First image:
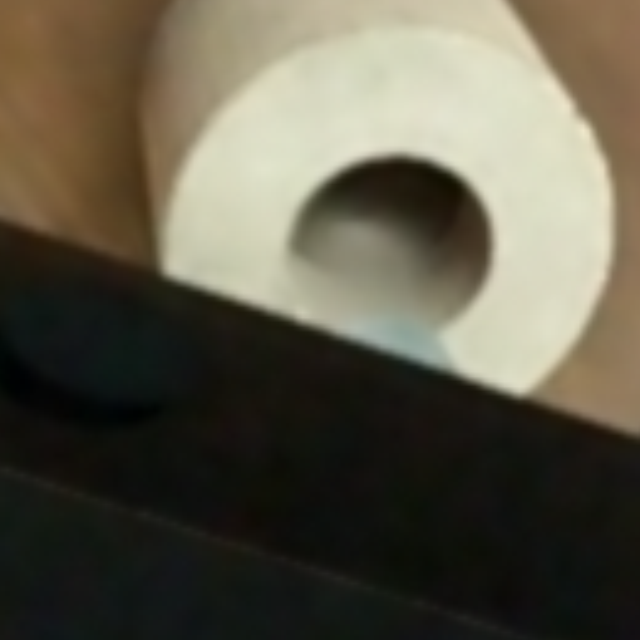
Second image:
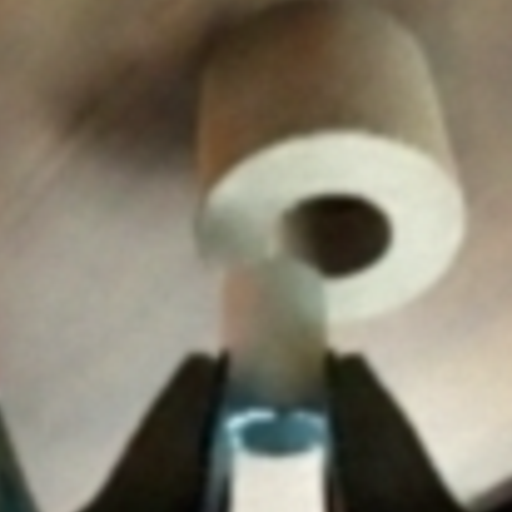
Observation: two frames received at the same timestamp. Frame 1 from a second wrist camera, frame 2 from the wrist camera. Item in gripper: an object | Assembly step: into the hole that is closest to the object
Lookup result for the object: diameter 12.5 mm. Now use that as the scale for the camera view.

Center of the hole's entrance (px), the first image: (390, 253)
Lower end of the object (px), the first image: (372, 387)
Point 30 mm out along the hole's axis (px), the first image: (464, 457)
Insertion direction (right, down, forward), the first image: [-0.13, -0.51, 0.85]
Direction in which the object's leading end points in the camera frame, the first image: [-0.23, -0.53, 0.81]
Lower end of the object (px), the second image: (273, 285)
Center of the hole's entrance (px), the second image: (331, 238)
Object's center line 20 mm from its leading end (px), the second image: (277, 433)
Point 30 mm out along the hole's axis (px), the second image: (351, 439)
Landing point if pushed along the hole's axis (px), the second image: (271, 239)
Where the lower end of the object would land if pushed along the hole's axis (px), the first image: (357, 339)
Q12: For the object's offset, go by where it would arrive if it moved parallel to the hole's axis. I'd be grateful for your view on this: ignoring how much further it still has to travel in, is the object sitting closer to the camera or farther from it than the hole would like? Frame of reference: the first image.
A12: farther
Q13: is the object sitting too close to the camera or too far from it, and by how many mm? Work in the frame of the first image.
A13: too far from the camera, 6.2 mm
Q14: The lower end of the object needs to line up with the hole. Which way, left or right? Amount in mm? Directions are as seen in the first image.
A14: Right, 4.4 mm
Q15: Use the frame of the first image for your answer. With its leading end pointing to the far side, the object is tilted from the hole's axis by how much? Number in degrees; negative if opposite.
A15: -4
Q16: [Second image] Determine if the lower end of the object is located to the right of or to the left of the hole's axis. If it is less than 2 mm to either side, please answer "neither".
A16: Left
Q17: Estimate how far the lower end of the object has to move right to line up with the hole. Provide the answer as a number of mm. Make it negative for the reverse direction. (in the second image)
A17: 7.6
